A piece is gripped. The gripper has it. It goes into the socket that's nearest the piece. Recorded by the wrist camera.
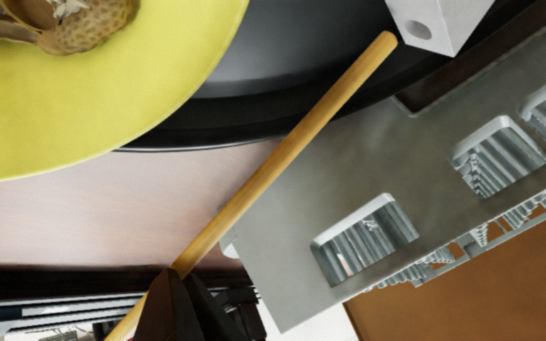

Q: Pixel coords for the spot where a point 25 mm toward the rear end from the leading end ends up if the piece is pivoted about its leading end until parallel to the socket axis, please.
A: (350, 96)
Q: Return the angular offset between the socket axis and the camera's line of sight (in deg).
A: 66°
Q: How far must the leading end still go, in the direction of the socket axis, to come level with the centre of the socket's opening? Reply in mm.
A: 6 mm
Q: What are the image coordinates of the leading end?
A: (391, 36)
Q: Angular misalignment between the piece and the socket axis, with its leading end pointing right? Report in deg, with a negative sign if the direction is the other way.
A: 9
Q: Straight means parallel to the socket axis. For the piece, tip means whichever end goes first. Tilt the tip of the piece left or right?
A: Left
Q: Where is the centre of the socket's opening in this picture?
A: (417, 29)
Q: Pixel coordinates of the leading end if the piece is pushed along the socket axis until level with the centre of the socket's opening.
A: (401, 21)
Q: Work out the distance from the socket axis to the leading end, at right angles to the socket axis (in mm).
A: 6 mm
